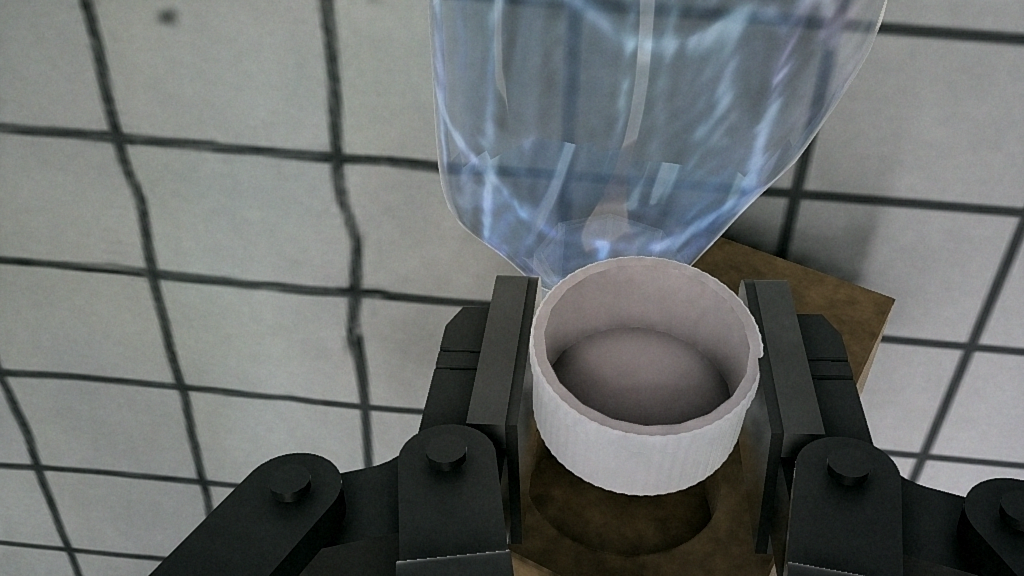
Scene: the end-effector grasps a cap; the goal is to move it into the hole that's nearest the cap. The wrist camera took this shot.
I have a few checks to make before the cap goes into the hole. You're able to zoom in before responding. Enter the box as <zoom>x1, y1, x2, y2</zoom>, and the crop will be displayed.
<zoom>500, 196, 880, 576</zoom>
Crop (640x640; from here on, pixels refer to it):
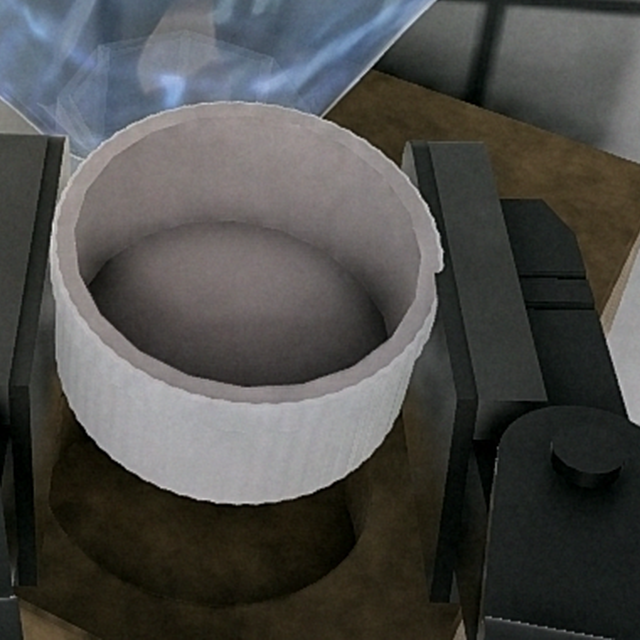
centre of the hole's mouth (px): [205, 465]
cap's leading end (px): [228, 358]
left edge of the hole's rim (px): [42, 436]
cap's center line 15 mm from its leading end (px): [245, 254]
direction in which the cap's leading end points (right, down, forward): [0.00, 0.66, 0.75]
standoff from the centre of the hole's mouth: 17 mm
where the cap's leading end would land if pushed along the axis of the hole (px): [208, 481]
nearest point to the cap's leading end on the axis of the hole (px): [225, 342]
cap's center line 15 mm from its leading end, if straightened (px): [248, 235]
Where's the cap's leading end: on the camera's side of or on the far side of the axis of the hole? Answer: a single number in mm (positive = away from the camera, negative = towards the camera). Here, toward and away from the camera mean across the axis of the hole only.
-2
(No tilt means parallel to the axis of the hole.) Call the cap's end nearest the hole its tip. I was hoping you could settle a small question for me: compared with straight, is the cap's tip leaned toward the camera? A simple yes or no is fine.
No
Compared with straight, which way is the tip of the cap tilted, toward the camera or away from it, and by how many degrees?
Away from the camera, 8°
